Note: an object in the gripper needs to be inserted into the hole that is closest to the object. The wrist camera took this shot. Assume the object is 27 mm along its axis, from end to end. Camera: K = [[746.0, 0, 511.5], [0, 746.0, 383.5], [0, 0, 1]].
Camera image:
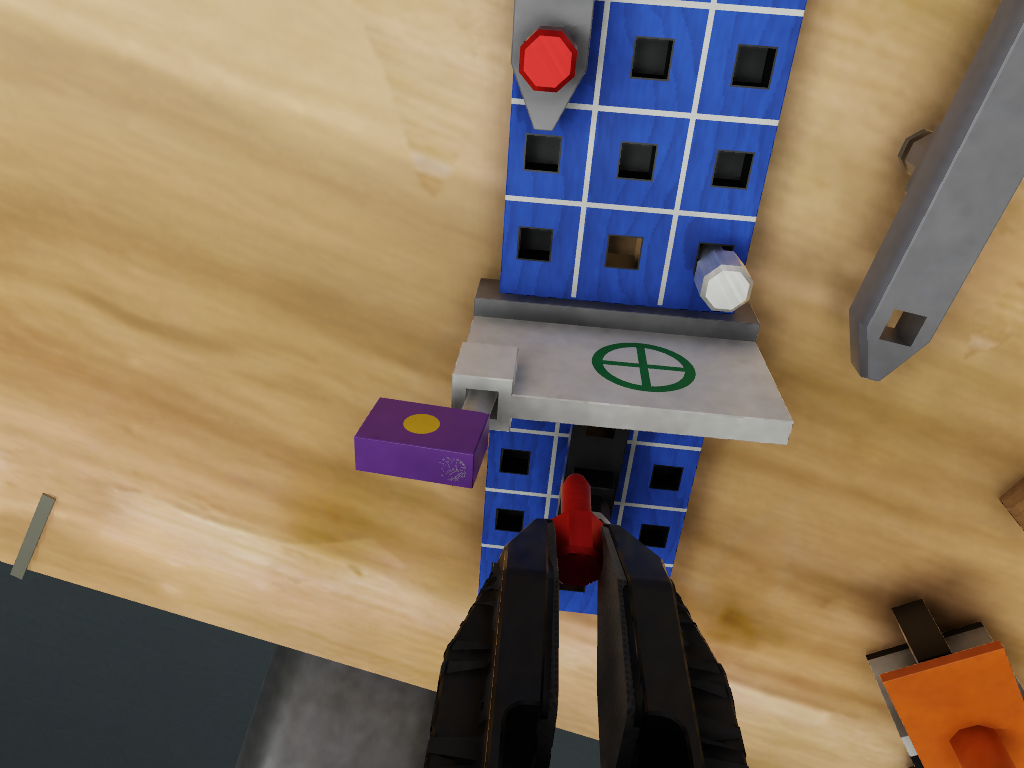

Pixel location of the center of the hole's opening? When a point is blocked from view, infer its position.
(601, 425)
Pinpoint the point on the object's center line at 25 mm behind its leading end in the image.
(576, 562)
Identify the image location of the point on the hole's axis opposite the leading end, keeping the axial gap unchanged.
(605, 498)
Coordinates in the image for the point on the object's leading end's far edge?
(576, 488)
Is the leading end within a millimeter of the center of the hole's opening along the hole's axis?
no
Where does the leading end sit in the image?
(575, 479)
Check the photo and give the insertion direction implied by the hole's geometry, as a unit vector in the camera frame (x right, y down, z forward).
[0.08, -0.49, 0.87]
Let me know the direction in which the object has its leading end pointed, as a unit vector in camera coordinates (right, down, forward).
[0.06, -0.54, 0.84]
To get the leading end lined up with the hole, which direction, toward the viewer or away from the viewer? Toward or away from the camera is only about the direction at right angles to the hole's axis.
away
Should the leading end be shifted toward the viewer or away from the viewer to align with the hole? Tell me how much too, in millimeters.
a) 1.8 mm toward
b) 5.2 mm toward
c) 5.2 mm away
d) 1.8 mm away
c
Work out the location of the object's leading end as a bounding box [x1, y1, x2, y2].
[564, 470, 587, 488]
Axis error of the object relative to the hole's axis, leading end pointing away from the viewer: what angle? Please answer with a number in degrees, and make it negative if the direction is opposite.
-4
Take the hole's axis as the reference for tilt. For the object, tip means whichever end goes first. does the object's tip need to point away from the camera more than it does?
yes
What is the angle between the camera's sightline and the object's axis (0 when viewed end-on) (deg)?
40 degrees
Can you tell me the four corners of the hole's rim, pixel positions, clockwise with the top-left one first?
(589, 410), (618, 414), (613, 438), (585, 435)
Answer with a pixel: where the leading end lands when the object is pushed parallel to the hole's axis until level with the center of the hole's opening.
(576, 408)
